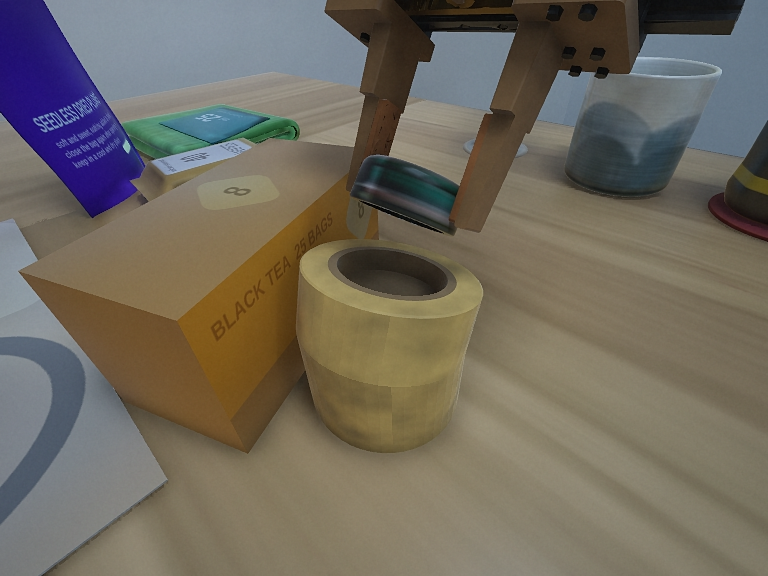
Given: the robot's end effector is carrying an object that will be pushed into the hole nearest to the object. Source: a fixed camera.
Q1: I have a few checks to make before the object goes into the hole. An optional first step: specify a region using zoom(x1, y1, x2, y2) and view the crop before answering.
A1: zoom(250, 130, 490, 370)
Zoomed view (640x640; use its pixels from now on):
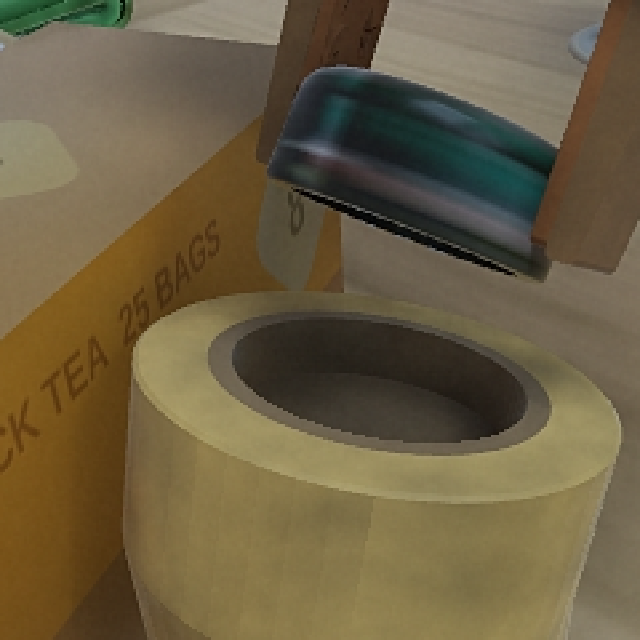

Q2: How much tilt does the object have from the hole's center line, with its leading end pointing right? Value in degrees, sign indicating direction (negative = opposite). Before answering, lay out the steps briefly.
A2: Leading end at (404, 232)
10 mm back along its center line: (430, 163)
If it were straight, that would be at (416, 160)
The difference has a component of 14.0 px right
At about 7.33 px/mm, that's 14.0 / 7.33 = 1.9 mm
Its back end leans asin(1.9 / 10) = 11° that way, so its leading end points left
So: -11

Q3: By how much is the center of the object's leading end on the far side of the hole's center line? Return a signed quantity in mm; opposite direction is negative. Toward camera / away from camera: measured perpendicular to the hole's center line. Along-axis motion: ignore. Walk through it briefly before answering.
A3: Leading end at (404, 232), hole at (380, 372)
Gap along the axis ≈ 21.0 mm
Pushed straight in, it lands at (379, 370)
Its miss has a component of 1.9 px to the far side
Scale that way ≈ 2.55 px/mm
Offset = 1.9 / 2.55 = 0.7 mm
So: 0.7

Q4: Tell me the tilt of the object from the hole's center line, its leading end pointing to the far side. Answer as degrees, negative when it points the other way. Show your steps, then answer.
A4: If it were straight, the object would be seen about 76° from end-on
It's seen about 92° from end-on
Its back end leans 92 - 76 = 16° to the far side, so its leading end points to the near side
So: -16
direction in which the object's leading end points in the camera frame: [-0.36, 0.92, 0.15]
